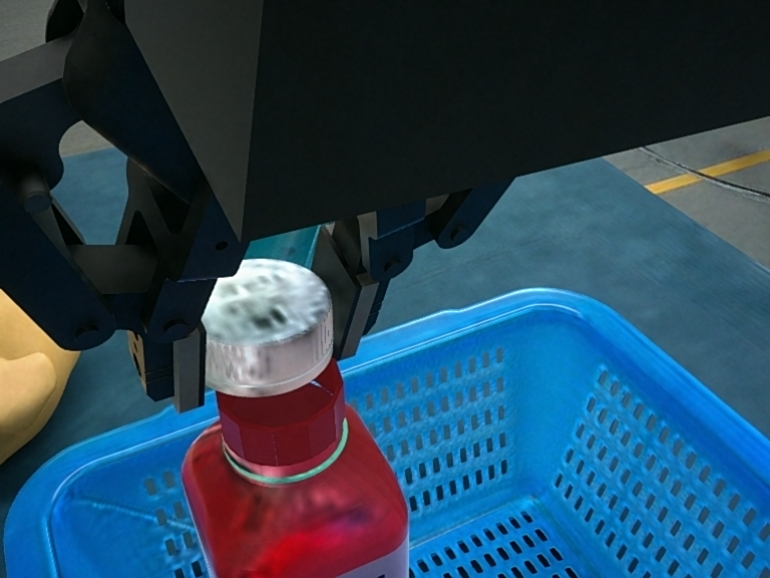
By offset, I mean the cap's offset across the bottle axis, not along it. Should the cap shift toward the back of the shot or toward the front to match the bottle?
Toward the front
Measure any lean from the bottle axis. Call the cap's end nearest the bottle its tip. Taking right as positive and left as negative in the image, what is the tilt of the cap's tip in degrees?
-3°
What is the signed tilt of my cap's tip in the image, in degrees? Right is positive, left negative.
-3°
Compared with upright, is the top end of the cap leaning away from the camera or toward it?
away
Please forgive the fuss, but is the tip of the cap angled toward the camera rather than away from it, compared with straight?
Yes
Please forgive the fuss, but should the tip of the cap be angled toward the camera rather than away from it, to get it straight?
No
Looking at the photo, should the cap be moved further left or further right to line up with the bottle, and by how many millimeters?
Further right, 3.7 mm
